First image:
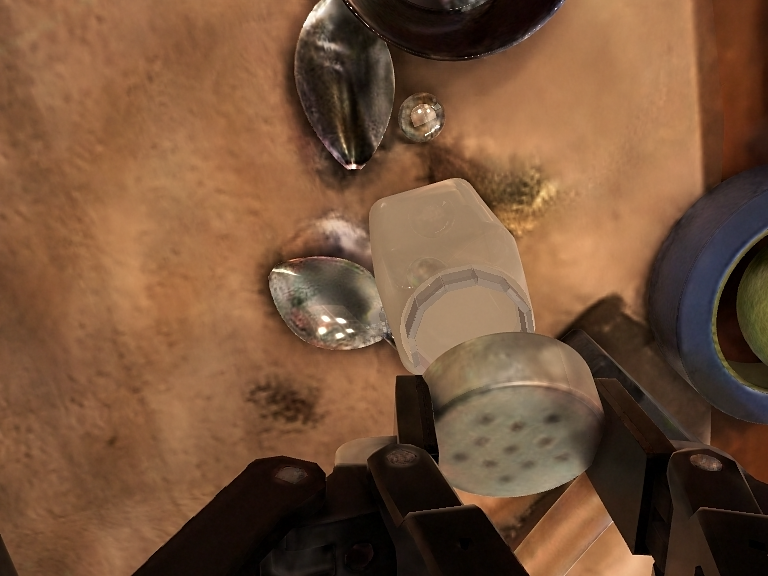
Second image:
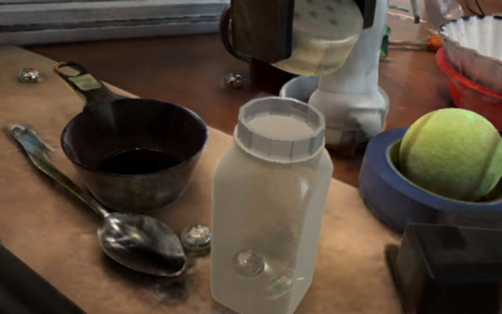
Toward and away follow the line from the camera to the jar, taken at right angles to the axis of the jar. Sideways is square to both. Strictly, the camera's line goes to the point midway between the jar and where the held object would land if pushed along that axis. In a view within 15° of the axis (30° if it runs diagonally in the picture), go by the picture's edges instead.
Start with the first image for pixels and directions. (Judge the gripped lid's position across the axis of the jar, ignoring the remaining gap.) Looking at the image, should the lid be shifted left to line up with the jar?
Yes
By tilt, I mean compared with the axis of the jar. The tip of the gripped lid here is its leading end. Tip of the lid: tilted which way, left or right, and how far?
9.7° to the right
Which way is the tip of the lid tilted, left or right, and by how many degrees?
Right, 9.7 degrees
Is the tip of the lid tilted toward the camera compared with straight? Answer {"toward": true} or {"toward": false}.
{"toward": true}
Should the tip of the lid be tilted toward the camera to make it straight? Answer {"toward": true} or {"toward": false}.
{"toward": false}
